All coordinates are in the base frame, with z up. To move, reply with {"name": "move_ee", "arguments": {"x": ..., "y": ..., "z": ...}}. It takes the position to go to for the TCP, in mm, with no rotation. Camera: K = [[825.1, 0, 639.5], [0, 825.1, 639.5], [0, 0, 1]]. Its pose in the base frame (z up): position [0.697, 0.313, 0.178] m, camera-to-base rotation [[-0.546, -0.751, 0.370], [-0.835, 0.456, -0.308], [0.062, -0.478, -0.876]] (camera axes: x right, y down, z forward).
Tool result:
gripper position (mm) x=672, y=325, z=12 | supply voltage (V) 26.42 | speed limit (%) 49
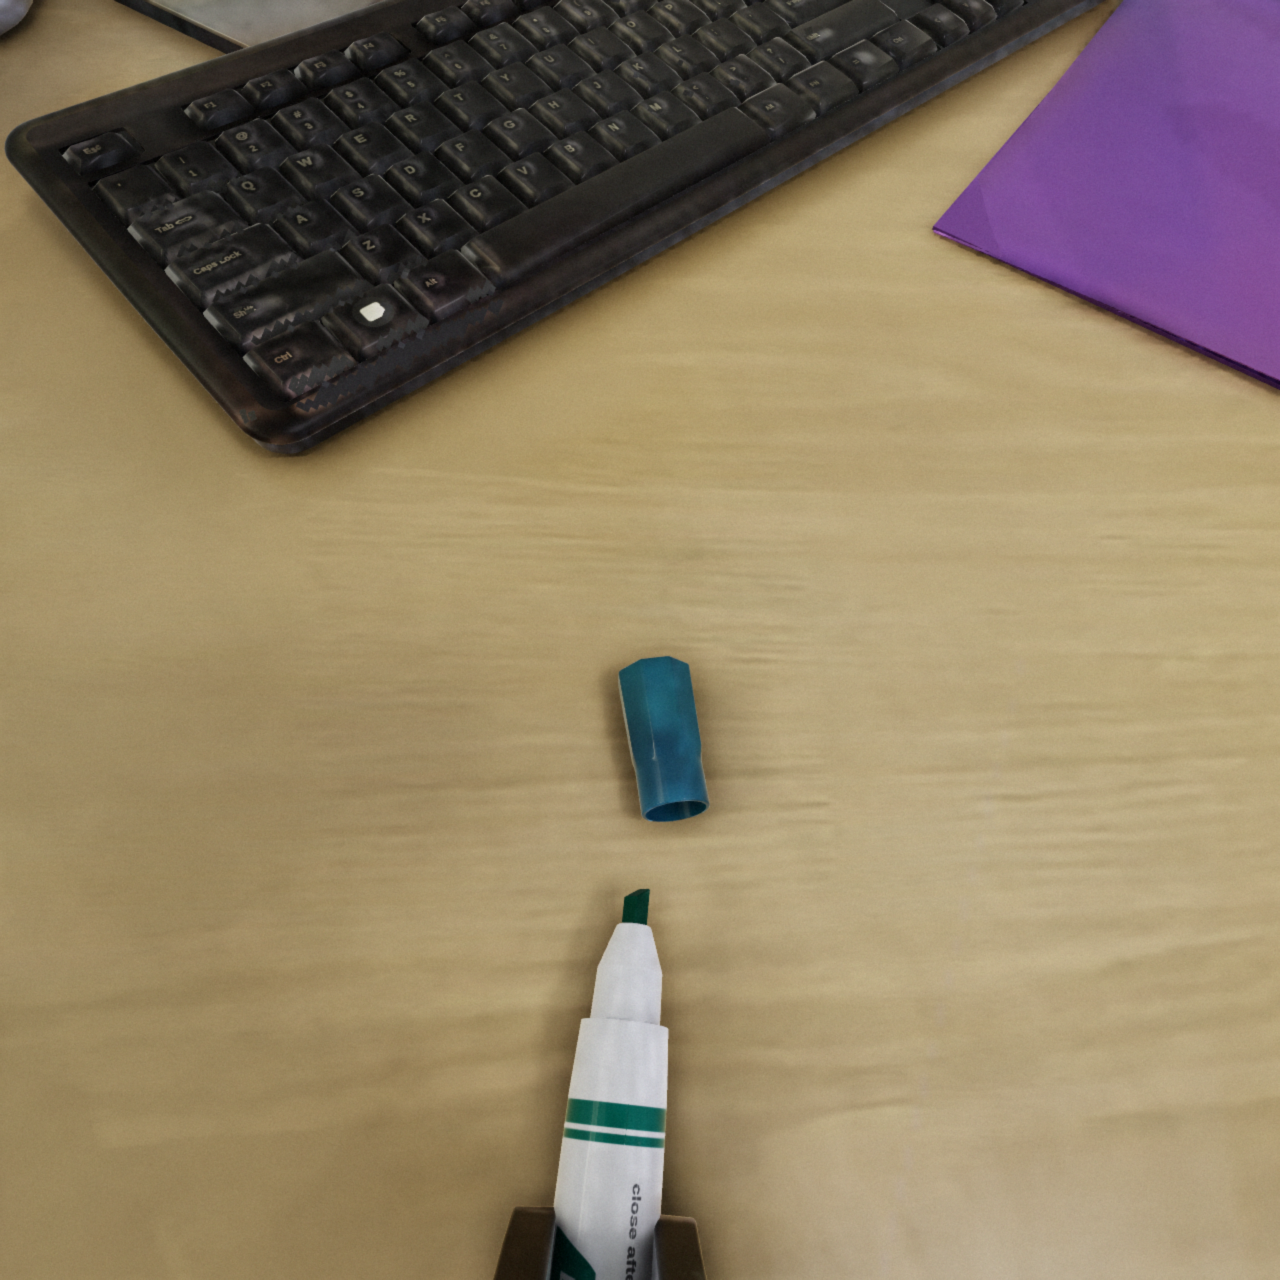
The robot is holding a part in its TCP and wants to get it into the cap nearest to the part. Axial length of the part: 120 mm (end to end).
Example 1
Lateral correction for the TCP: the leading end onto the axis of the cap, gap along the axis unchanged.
{"name": "move_ee", "arguments": {"x": 668, "y": 316, "z": 7}}
